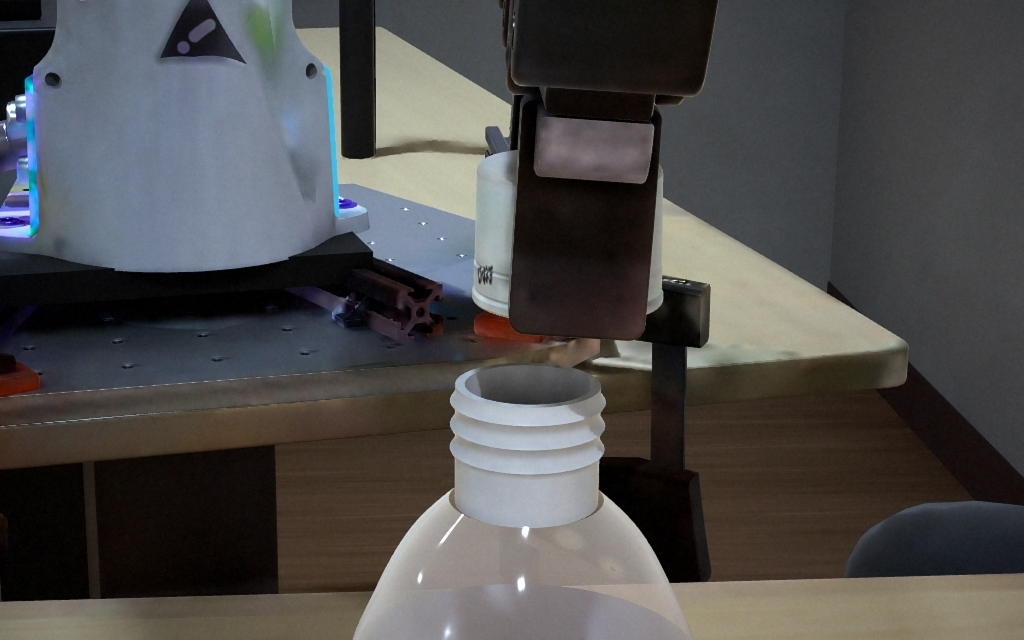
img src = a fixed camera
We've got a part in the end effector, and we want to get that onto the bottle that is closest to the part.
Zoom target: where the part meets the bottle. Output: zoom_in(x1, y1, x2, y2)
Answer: zoom_in(240, 200, 680, 640)
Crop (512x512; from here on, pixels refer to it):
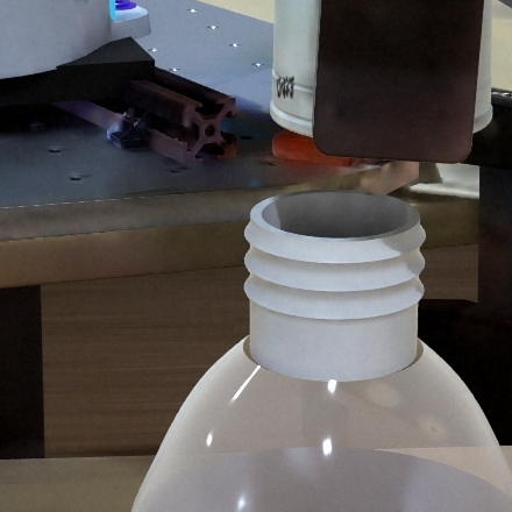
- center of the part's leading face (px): (380, 115)
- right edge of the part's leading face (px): (492, 117)
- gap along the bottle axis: 15.5 mm
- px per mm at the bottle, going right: 6.8
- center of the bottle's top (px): (335, 214)
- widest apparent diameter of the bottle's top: 170 px
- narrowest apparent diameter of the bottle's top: 53 px
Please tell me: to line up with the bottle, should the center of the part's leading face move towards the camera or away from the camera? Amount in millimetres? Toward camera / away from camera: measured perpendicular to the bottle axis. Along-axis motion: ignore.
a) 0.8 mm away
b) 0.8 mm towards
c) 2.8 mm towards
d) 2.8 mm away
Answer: a
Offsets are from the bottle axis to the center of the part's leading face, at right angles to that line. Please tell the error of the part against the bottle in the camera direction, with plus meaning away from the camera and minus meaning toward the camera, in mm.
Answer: -0.8 mm
